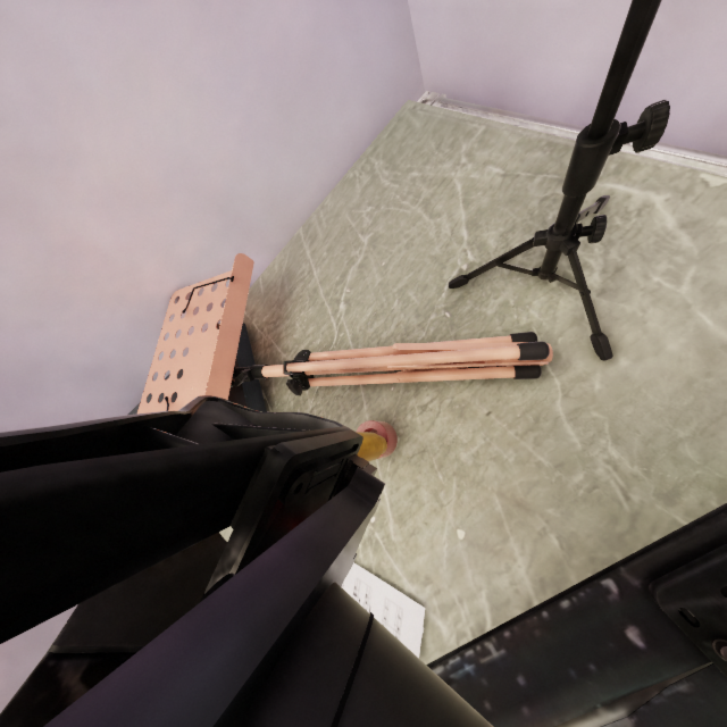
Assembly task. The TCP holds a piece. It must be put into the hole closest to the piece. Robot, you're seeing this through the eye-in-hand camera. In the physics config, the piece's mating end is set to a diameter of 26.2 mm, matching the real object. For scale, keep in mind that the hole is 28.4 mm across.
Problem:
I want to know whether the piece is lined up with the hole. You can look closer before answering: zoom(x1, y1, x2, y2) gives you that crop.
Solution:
zoom(320, 390, 440, 510)
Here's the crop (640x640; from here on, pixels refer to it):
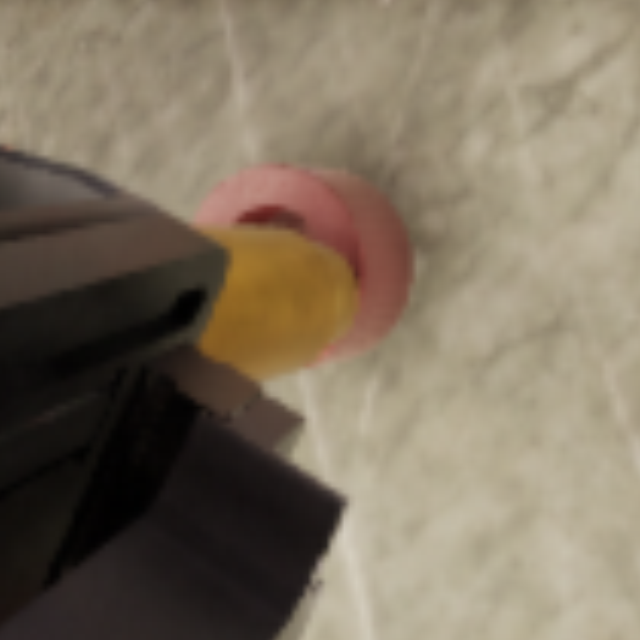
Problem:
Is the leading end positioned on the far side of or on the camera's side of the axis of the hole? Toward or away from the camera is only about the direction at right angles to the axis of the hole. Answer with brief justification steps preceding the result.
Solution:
Leading end at [313, 295], hole at [269, 266]
Gap along the axis ≈ 0.7 mm
Pushed straight in, it lands at [314, 294]
Its miss has a component of 41.2 px towards the camera
Scale that way ≈ 3.85 px/mm
Offset = 41.2 / 3.85 = 10.7 mm
=> camera's side
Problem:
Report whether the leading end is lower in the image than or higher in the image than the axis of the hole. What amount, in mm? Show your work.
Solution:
Leading end at [313, 295], hole at [269, 266]
Gap along the axis ≈ 0.7 mm
Pushed straight in, it lands at [314, 294]
Its miss has a component of 32.7 px down in the image
Scale that way ≈ 4.46 px/mm
Offset = 32.7 / 4.46 = 7.3 mm
=> lower, 7.3 mm
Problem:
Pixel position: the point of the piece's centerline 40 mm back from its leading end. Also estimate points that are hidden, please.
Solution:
[231, 305]
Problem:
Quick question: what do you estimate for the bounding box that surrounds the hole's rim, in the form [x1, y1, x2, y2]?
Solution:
[217, 205, 324, 329]
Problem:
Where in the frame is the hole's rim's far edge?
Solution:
[217, 271]
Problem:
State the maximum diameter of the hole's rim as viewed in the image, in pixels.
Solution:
124 px
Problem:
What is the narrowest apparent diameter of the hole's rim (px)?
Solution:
107 px
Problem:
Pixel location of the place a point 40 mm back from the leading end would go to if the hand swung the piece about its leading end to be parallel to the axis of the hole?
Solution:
[233, 305]
